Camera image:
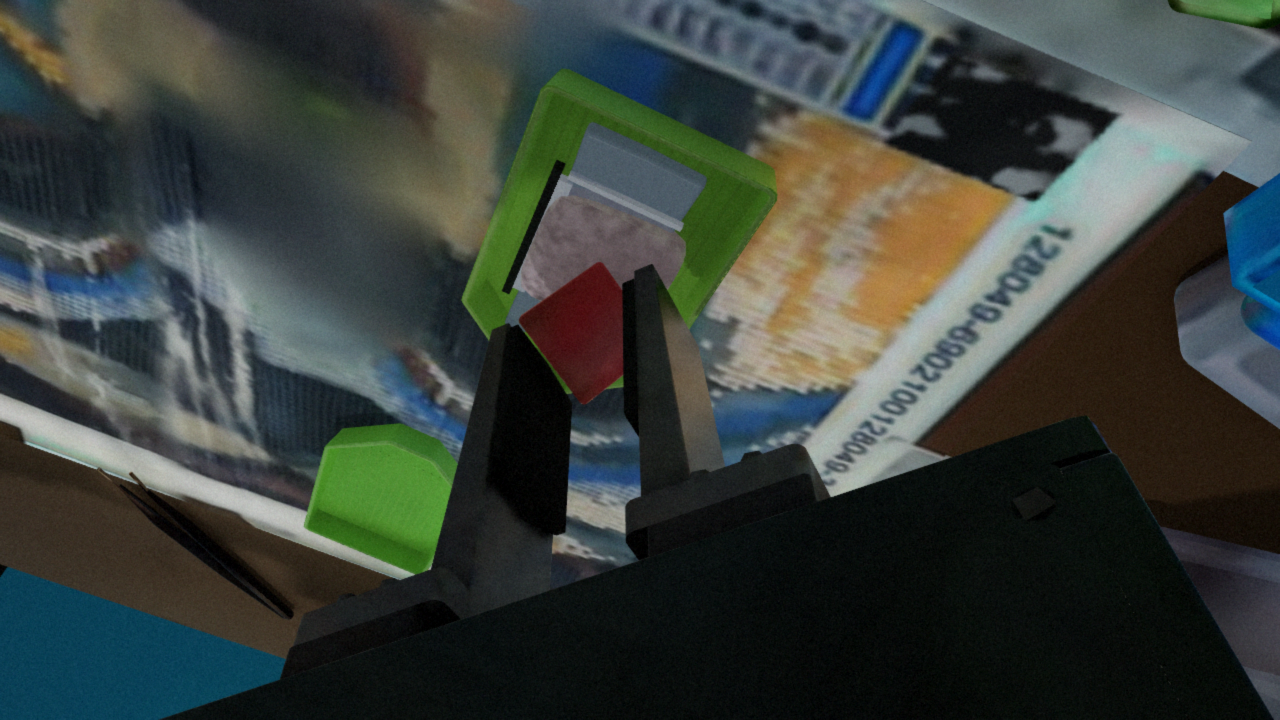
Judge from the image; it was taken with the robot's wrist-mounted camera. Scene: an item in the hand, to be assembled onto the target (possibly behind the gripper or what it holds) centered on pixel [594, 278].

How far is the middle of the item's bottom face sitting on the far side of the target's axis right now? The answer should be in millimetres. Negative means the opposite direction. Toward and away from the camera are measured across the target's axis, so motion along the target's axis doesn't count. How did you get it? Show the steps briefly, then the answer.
Leading end at (592, 333), target at (594, 278)
Gap along the axis ≈ 12.2 mm
Pushed straight on, it lands at (607, 291)
Its miss has a component of 8.2 px farther from the camera
Scale that way ≈ 2.98 px/mm
Offset = 8.2 / 2.98 = 2.8 mm
So: 2.8
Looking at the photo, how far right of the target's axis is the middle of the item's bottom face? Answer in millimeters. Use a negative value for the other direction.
3.6
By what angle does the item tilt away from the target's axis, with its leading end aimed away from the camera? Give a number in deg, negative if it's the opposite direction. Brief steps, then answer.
If it were straight, the item would be seen about 53° from end-on
It's seen about 24° from end-on
Its rear end leans 53 - 24 = 29° closer to the camera, so its leading end points farther from the camera
So: 29
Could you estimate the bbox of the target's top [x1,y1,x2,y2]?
[516, 202, 682, 343]
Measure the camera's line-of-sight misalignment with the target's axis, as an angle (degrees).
49°
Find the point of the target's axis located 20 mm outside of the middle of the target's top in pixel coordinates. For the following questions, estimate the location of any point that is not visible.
(568, 347)
